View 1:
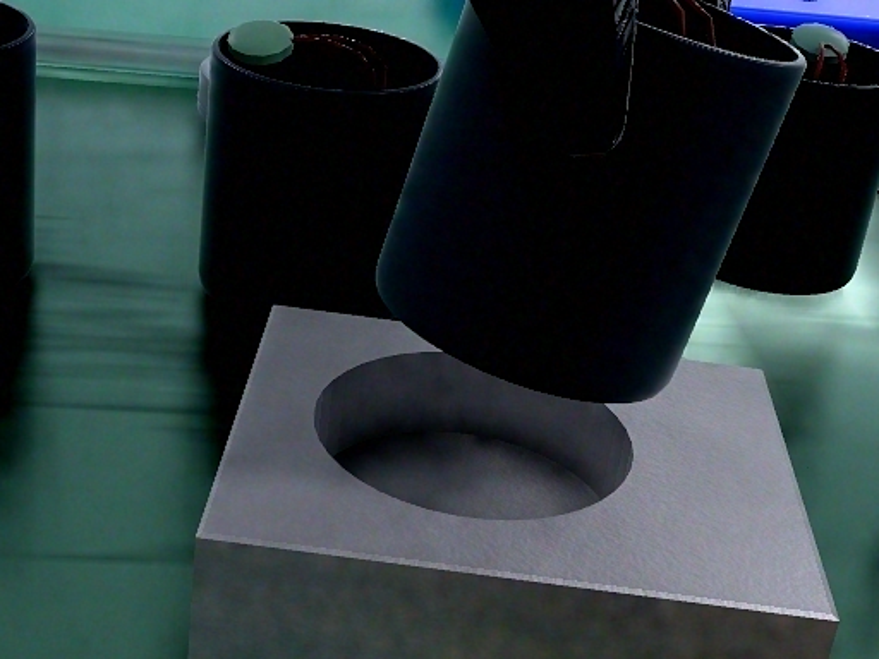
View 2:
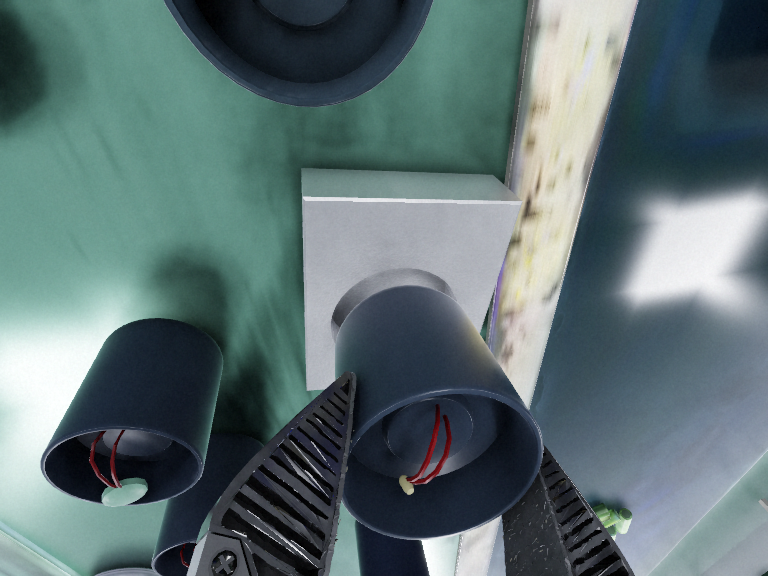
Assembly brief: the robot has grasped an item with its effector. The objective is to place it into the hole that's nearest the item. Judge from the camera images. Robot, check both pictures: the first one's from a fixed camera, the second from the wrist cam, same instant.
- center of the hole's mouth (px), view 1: (474, 428)
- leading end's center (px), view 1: (520, 328)
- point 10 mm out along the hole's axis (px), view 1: (480, 386)
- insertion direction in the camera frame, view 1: [-0.12, 0.89, 0.45]
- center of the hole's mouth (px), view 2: (395, 322)
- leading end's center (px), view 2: (404, 345)
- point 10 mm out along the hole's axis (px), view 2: (399, 335)
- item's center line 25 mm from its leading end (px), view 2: (414, 380)
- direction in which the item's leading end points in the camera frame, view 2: [-0.12, -0.42, 0.90]
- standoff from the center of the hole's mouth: 23 mm
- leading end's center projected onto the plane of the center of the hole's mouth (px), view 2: (393, 313)
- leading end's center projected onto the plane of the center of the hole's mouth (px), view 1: (504, 428)

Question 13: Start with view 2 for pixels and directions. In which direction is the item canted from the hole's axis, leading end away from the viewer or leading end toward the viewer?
away

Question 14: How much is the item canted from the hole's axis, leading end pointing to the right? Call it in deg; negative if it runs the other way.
0.6

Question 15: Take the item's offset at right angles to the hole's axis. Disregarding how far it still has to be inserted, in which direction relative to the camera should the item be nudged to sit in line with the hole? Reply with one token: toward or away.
away

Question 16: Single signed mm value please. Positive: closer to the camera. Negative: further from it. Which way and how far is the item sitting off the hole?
6
